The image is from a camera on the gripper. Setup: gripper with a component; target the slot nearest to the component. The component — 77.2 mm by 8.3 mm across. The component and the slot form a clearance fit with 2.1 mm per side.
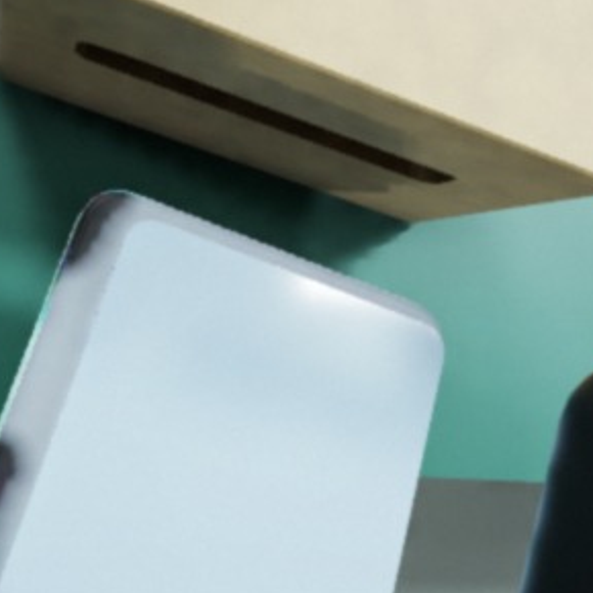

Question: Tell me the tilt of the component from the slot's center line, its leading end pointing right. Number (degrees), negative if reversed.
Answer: 0.9

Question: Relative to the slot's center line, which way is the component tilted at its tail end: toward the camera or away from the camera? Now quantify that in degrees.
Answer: Toward, 7.7°

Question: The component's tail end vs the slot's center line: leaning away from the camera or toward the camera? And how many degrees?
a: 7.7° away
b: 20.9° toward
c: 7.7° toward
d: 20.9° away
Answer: c

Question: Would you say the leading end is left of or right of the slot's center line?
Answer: Right

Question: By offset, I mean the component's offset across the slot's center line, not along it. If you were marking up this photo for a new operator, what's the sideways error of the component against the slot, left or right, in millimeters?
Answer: Right, 8.6 mm

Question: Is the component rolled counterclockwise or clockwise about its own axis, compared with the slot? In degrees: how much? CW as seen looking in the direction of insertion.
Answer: 0.0°
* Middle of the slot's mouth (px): (270, 118)
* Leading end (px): (277, 251)
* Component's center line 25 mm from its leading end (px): (240, 375)
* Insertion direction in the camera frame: [0.27, -0.94, 0.22]
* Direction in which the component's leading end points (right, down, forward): [0.28, -0.89, 0.35]
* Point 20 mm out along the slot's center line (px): (243, 212)
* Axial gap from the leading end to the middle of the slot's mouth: 25.3 mm
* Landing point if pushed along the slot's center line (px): (310, 132)
